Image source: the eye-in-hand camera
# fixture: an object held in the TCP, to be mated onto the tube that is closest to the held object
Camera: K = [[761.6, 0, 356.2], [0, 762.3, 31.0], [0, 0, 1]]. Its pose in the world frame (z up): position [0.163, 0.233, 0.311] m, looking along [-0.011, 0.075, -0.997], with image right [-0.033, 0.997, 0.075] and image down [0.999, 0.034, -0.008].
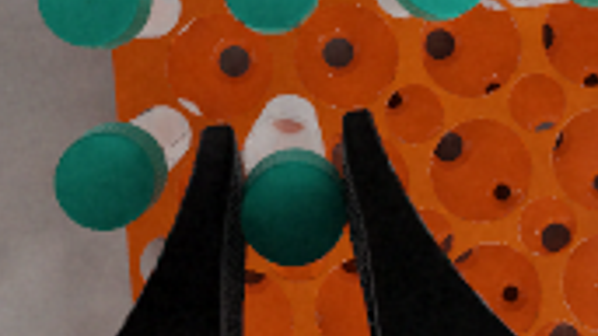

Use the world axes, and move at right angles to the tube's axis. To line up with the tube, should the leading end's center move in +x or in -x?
-x
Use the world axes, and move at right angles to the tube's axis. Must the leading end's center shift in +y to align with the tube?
no
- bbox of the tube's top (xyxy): [243, 114, 323, 194]
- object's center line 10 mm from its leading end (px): (293, 213)
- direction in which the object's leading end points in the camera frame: [-0.07, 0.00, 1.00]
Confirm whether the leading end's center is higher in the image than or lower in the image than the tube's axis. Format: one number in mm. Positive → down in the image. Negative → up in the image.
9.0
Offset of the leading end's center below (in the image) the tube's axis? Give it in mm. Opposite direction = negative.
9.0
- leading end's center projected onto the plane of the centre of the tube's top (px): (294, 198)
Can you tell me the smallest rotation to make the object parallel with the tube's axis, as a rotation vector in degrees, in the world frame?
[0, -1, 0]
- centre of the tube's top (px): (283, 154)
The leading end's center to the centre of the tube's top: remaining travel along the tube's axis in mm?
Can't tell exactly when looking along the axis: about 0 to 11 mm. A side view would settle it.
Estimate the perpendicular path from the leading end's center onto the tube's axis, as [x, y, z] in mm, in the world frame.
[-8.9, -2.4, 0.0]
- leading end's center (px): (294, 201)
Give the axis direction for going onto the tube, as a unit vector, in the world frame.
[0.00, 0.00, -1.00]
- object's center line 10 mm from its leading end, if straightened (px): (294, 212)
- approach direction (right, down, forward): [-0.07, 0.01, 1.00]
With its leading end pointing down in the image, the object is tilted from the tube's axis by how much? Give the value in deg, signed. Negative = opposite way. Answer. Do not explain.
-1
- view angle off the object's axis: 13 degrees
